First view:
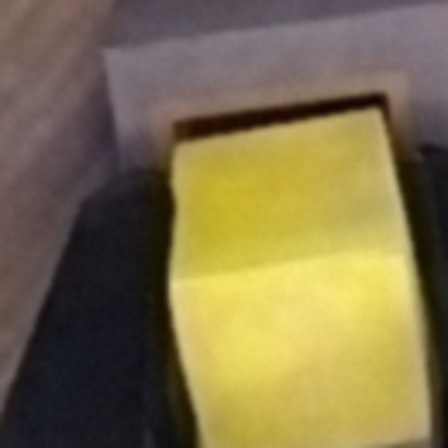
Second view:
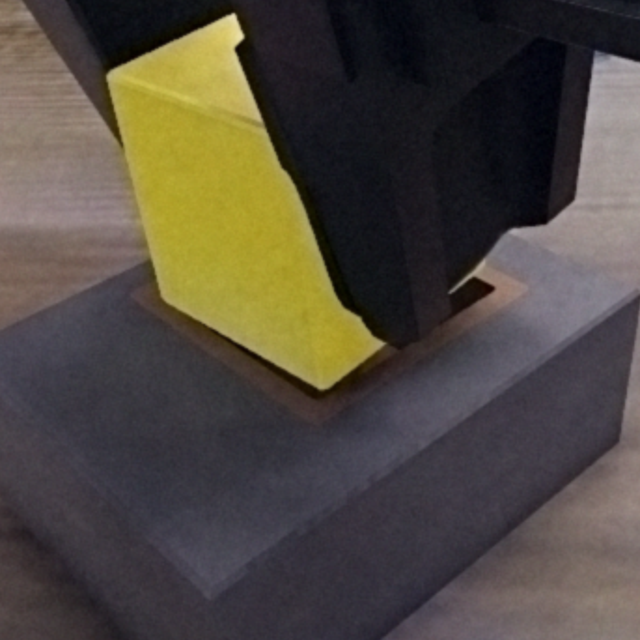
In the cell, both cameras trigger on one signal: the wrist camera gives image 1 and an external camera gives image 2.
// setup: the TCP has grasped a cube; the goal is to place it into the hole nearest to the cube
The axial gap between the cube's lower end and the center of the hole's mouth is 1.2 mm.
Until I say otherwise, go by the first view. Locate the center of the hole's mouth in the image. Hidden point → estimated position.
[293, 201]

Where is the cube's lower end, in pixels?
[295, 209]

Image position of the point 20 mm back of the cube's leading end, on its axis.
[302, 304]

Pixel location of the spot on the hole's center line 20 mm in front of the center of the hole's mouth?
[301, 284]

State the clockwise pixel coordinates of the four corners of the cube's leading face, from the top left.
[173, 141], [380, 104], [409, 273], [216, 307]

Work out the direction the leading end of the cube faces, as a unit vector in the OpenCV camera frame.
[-0.04, -0.37, 0.93]

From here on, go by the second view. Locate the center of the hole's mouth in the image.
[325, 290]

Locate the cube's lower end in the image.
[321, 285]

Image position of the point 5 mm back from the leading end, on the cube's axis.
[317, 251]

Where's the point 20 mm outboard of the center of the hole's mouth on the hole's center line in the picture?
[317, 144]

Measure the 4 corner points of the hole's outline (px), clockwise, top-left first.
[157, 293], [331, 207], [498, 288], [317, 402]

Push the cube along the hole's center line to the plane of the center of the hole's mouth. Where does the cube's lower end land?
[322, 293]

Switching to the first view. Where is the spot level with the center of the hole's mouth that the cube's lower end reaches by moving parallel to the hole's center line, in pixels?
[294, 205]

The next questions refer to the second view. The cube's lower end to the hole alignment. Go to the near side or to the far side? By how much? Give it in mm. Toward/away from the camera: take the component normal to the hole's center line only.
0.6 mm to the far side

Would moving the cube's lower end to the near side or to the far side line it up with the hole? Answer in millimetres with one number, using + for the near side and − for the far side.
-0.6

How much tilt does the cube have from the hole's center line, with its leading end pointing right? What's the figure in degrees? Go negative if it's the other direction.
+4

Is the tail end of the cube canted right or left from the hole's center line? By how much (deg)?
4° left

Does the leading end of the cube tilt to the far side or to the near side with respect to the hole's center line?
Far side

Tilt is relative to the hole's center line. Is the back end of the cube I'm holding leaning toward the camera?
Yes.

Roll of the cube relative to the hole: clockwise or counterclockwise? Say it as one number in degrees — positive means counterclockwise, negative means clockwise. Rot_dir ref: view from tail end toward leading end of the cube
+3

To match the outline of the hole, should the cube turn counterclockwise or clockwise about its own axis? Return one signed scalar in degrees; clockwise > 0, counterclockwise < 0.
+3

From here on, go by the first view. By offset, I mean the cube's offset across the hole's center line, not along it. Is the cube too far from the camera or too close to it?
Too far from the camera, by 0.7 mm.

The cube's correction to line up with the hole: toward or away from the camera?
Toward
